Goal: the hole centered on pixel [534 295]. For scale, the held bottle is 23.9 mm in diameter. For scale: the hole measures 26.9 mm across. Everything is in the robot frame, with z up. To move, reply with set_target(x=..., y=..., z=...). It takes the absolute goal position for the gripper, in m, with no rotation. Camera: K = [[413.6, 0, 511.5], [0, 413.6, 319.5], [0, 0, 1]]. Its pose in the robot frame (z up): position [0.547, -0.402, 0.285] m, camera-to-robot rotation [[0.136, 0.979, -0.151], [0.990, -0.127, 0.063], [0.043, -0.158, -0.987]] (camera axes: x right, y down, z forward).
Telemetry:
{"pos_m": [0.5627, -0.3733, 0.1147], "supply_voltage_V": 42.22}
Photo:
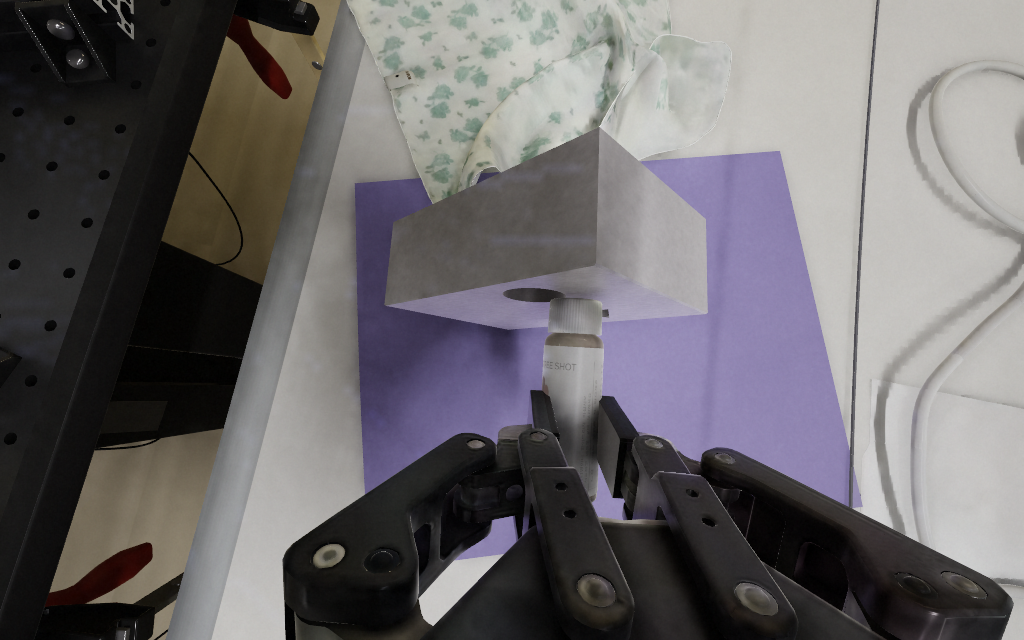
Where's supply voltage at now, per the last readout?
42.22 V

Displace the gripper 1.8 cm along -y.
set_target(x=0.5627, y=-0.3913, z=0.1147)
